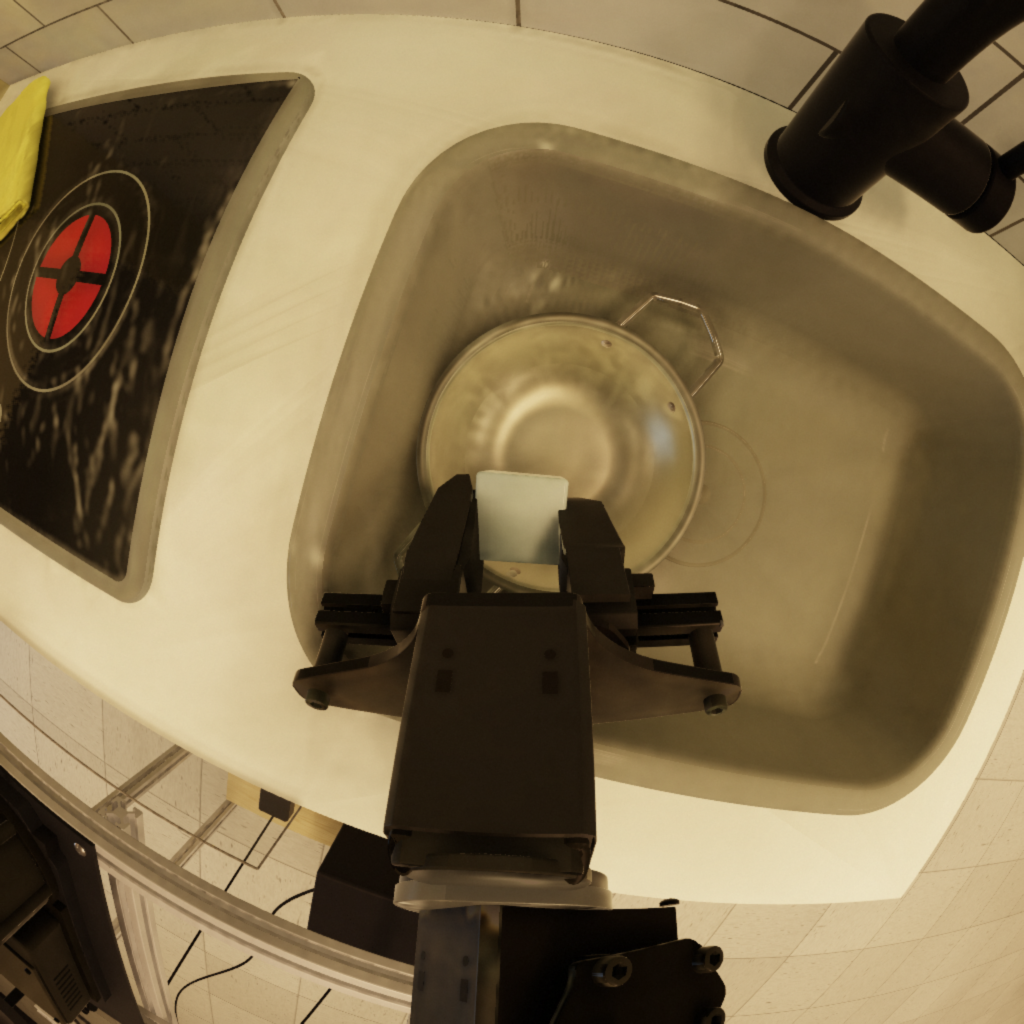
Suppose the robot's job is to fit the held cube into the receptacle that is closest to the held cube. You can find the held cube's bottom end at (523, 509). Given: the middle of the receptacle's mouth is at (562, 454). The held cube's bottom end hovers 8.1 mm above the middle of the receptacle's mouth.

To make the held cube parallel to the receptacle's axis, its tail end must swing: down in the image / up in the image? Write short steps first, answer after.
Leading end at (523, 509)
20 mm back along its center line: (520, 517)
If it were straight, that would be at (522, 513)
The difference has a component of 4.0 px down in the image
At about 3.59 px/mm, that's 4.0 / 3.59 = 1.1 mm
Its tail end leans asin(1.1 / 20) = 3° that way, so its leading end points up in the image
Answer: Up

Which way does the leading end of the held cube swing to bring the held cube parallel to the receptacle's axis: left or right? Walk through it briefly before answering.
Leading end at (523, 509)
20 mm back along its center line: (520, 517)
If it were straight, that would be at (522, 513)
The difference has a component of 1.9 px left
At about 3.6 px/mm, that's 1.9 / 3.6 = 0.5 mm
Its tail end leans asin(0.5 / 20) = 1° that way, so its leading end points right
Answer: Left

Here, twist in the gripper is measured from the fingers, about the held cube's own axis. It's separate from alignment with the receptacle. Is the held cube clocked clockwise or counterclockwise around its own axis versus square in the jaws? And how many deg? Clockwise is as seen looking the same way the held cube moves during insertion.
Clockwise, 5 degrees

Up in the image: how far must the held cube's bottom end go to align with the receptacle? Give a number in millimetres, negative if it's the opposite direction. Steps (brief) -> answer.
Leading end at (523, 509), receptacle at (562, 454)
Gap along the axis ≈ 8.1 mm
Pushed straight in, it lands at (523, 508)
Its miss has a component of 53.5 px down in the image
Scale that way ≈ 3.02 px/mm
Offset = 53.5 / 3.02 = 17.7 mm
Answer: 17.7

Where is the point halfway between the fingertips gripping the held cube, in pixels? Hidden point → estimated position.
(520, 507)

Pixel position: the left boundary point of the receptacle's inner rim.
(425, 455)

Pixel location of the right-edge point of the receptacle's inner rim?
(695, 456)
